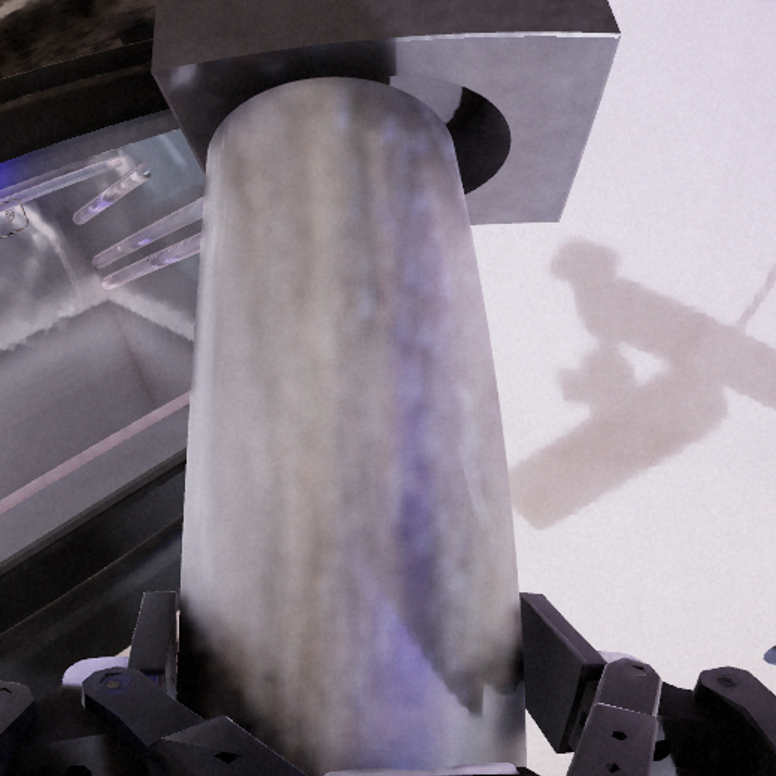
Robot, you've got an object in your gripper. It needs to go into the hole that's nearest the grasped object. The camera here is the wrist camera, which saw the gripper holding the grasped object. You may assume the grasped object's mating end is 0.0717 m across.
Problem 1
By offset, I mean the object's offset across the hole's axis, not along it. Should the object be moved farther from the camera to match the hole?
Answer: Yes
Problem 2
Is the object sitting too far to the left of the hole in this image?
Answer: Yes
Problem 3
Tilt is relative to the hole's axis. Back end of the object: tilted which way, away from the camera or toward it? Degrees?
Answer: Toward the camera, 5°
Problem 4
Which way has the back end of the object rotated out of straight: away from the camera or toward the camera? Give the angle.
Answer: Toward the camera, 5°
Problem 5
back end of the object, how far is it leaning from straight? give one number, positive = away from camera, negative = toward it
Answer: -5°
